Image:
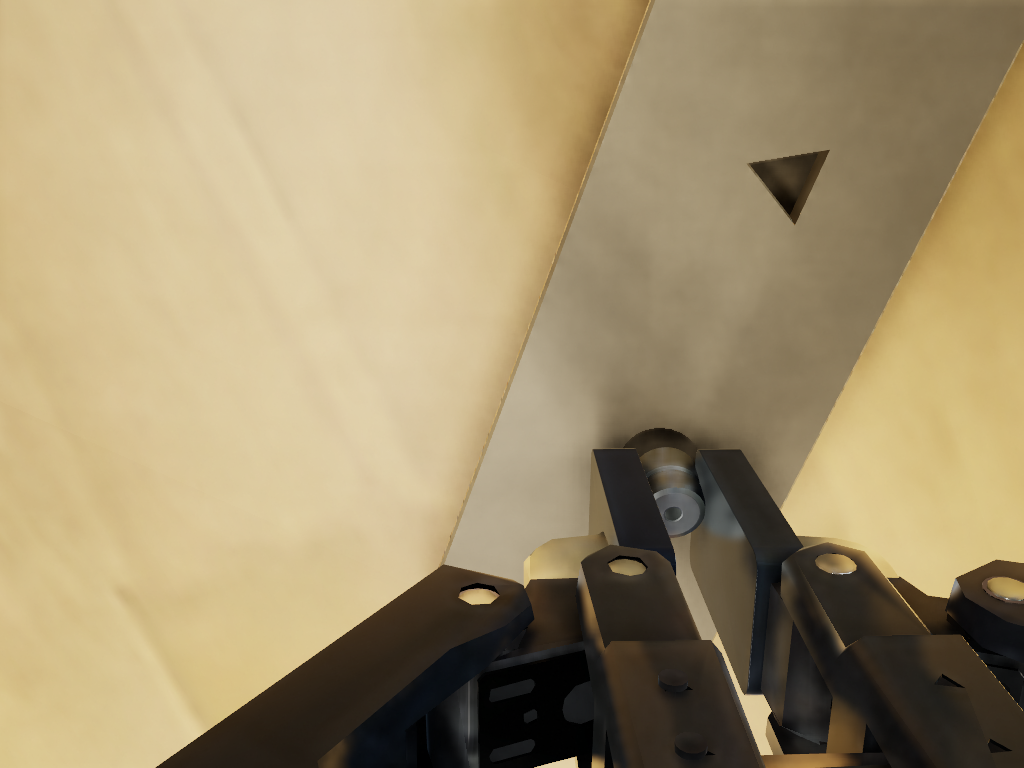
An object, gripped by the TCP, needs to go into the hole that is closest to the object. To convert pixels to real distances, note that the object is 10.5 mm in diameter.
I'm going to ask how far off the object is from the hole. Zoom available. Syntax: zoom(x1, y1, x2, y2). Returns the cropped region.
zoom(560, 370, 730, 540)
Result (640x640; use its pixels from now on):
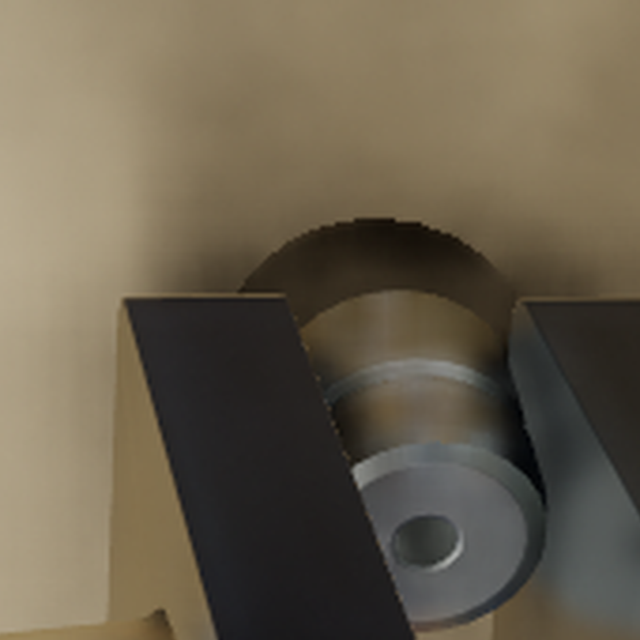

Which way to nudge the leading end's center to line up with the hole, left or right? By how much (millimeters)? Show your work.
Leading end at (388, 385), hole at (376, 362)
Gap along the axis ≈ 2.8 mm
Pushed straight in, it lands at (388, 356)
Its miss has a component of 11.3 px right
Scale that way ≈ 22.85 px/mm
Offset = 11.3 / 22.85 = 0.5 mm
Answer: 0.5 mm left

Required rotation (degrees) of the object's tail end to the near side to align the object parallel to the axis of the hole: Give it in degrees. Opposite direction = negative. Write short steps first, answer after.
If it were straight, the object would be seen about 26° from end-on
It's seen about 37° from end-on
Its tail end leans 37 - 26 = 11° to the far side, so its leading end points to the near side
Answer: 11

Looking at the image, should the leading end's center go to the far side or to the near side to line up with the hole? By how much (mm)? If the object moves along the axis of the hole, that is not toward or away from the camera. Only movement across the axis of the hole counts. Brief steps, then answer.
Leading end at (388, 385), hole at (376, 362)
Gap along the axis ≈ 2.8 mm
Pushed straight in, it lands at (388, 356)
Its miss has a component of 5.2 px to the near side
Scale that way ≈ 20.38 px/mm
Offset = 5.2 / 20.38 = 0.3 mm
Answer: 0.3 mm to the far side

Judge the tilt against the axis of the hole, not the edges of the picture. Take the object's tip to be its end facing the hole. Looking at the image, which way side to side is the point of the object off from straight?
Left

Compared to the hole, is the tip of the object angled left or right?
Left.
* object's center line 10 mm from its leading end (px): (423, 529)
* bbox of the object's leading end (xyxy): [267, 285, 509, 481]
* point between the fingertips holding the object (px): (392, 511)
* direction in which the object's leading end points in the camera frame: [-0.02, -0.52, 0.85]
